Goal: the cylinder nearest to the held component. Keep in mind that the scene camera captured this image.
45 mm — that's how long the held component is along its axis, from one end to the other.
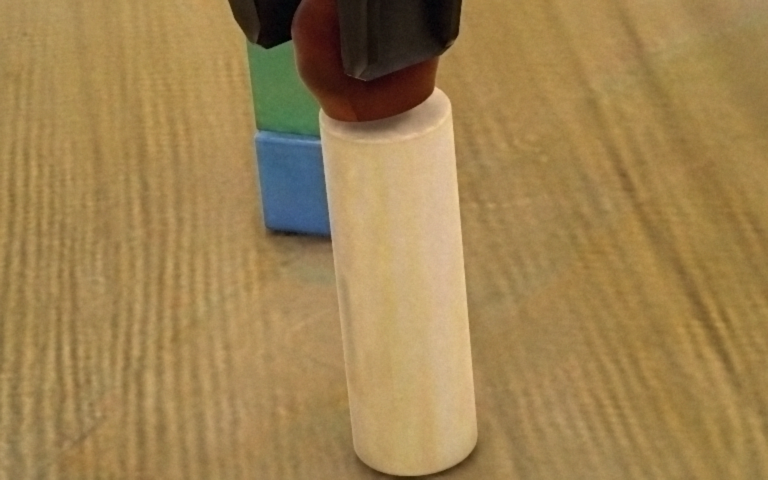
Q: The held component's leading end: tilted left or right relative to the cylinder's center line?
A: Right
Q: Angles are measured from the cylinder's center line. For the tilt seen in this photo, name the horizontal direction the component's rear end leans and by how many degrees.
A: Left, 7°
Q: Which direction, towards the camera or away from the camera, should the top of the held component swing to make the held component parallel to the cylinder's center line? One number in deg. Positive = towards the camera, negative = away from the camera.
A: +4
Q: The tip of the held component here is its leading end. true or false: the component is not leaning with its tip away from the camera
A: true
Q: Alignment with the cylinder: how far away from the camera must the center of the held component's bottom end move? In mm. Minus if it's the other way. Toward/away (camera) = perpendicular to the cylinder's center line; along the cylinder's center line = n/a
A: +1.4
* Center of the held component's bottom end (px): (378, 96)
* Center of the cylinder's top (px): (384, 107)
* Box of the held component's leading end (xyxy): [321, 70, 436, 122]
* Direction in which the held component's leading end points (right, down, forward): [0.21, 0.88, 0.43]
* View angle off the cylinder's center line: 63 deg
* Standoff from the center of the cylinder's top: 3.5 mm
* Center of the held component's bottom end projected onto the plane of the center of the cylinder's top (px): (380, 110)
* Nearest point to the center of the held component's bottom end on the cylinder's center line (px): (383, 93)
